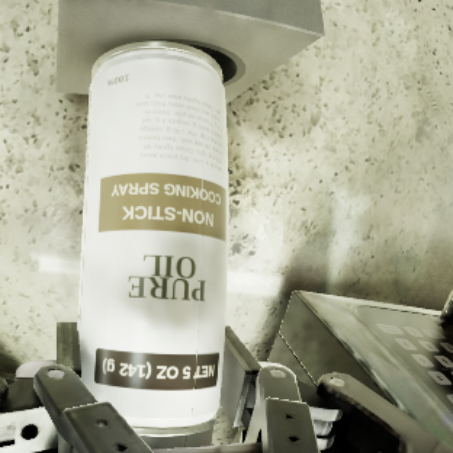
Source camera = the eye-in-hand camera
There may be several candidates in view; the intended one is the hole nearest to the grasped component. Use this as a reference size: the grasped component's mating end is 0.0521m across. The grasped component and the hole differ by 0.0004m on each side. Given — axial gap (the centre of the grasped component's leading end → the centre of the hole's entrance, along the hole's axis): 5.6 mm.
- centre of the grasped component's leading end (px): (157, 75)
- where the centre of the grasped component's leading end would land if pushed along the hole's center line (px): (157, 62)
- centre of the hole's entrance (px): (172, 69)

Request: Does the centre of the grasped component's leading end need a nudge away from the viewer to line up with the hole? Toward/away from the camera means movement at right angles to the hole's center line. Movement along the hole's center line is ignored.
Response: yes
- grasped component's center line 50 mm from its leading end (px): (156, 197)
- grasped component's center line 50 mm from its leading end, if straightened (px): (155, 200)
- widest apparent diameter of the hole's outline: 129 px
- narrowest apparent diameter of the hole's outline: 47 px
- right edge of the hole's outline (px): (236, 72)

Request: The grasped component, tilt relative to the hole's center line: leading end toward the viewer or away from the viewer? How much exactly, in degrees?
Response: away, 9 degrees

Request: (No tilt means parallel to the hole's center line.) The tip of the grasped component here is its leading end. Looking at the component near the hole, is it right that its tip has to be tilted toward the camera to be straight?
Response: Yes
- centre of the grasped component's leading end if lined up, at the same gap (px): (172, 81)
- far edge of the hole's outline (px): (171, 89)

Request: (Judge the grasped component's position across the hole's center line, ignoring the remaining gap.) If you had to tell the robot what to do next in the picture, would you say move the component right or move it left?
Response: I'd say move it right.

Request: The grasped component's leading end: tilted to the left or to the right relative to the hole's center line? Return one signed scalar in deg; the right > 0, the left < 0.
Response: -1
